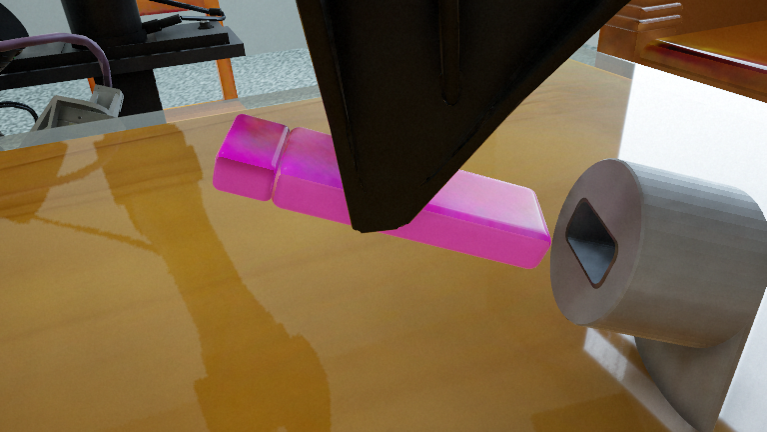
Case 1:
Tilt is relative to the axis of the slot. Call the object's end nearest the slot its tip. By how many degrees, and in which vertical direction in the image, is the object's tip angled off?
2° down
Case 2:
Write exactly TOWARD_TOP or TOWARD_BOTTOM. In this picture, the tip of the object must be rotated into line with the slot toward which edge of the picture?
TOWARD_TOP
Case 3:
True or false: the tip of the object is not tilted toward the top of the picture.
True
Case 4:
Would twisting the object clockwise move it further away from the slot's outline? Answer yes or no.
Yes
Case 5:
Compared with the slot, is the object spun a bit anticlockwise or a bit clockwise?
clockwise
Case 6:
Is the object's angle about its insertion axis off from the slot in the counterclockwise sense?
No.
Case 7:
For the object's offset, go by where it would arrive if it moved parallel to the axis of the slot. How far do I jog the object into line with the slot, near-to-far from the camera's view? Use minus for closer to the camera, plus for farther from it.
-3.9 mm
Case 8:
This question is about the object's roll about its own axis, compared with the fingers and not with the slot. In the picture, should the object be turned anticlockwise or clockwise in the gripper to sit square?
anticlockwise
